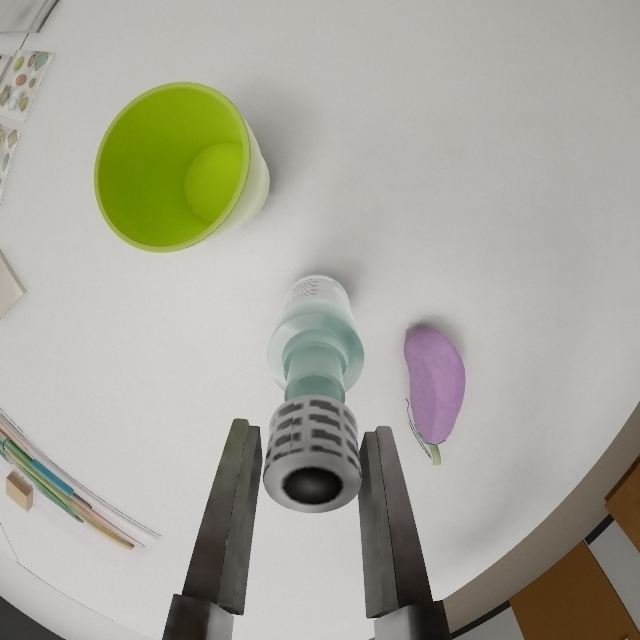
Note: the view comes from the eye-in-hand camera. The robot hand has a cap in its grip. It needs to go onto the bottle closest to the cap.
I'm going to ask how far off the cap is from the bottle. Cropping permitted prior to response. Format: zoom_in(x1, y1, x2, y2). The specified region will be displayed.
zoom_in(200, 310, 420, 530)
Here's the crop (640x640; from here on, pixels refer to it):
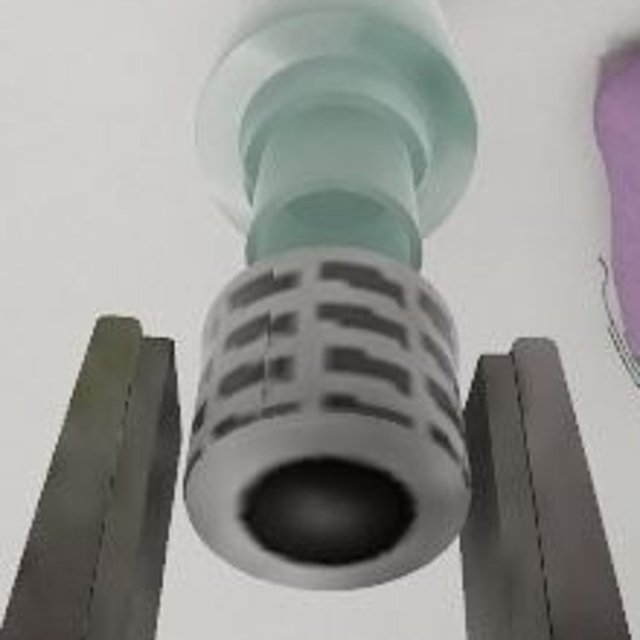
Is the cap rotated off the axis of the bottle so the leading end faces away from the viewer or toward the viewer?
toward
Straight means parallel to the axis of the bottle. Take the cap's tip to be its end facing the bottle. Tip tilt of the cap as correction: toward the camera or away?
As correction, the tip should be tilted 2° away from the camera.
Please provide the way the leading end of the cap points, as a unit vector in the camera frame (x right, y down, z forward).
[0.00, -0.34, 0.94]
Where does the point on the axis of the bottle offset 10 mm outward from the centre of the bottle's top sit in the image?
[333, 307]
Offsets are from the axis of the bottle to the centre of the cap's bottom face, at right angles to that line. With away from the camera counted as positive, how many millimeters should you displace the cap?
-6 mm
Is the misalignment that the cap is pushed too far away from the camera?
Yes
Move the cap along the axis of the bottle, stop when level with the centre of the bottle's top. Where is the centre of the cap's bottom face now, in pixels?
[330, 302]
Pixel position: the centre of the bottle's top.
[333, 257]
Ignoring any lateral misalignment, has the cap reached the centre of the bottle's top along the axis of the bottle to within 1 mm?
no
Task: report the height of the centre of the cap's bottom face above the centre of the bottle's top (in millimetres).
10 mm
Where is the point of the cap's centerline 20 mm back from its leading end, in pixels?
[327, 489]
